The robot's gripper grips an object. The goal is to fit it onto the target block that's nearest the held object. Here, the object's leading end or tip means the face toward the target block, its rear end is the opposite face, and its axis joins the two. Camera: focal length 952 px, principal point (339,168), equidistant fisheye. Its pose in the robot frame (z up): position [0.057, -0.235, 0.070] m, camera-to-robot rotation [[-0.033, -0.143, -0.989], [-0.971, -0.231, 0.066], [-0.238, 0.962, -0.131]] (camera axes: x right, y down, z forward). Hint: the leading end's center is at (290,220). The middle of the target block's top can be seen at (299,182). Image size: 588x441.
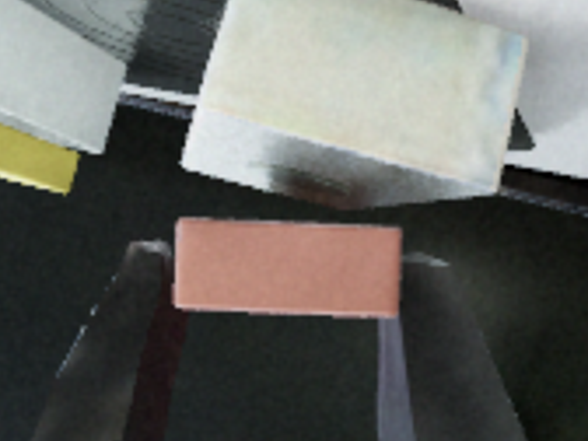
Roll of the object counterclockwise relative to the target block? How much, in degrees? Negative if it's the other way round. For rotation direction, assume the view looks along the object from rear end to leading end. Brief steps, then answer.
Across its leading end, its midline runs from (206,216) to (374,223)
Matched to the target block, that would run from (206,216) to (372,223)
So it's rolled about 9° counterclockwise
Answer: 9
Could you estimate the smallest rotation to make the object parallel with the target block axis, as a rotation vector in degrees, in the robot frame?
[-11, 4, 0]
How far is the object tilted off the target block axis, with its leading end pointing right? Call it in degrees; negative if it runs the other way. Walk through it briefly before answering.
Leading end at (290,220)
10 mm back along its center line: (287,287)
If it were straight, that would be at (274,285)
The difference has a component of 13.6 px right
At about 6.75 px/mm, that's 13.6 / 6.75 = 2.0 mm
Its rear end leans asin(2.0 / 10) = 12° that way, so its leading end points left
Answer: -12
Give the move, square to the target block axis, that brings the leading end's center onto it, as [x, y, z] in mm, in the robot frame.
[-1.9, 0.2, 0.0]
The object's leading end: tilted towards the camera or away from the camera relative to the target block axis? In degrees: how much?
towards, 3°
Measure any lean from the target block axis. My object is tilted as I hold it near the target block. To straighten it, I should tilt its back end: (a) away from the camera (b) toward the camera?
b
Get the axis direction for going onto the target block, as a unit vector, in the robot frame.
[0.00, 0.00, -1.00]
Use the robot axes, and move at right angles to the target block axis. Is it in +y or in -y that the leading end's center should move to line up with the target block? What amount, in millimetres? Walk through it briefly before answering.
Move right ≈ 0.0 mm, along [-0.10, -0.99, 0.00]
Move away from the camera ≈ 2.0 mm, along [-0.99, 0.10, 0.00]
y: 0.0 × -0.99 + 2.0 × 0.1 = 0.2 mm
Answer: +y, 0.2 mm
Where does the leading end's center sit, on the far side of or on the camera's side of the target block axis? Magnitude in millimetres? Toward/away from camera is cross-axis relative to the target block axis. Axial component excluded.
Hard to tell from this view: somewhere between 6.0 mm to the camera's side and 14.0 mm to the far side. I'd look again from closer, or from another side.
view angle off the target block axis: 84°
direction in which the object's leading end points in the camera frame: [0.04, -1.00, 0.06]
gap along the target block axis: 6.0 mm
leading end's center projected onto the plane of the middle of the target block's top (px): (300,181)
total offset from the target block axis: 2.0 mm
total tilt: 12°
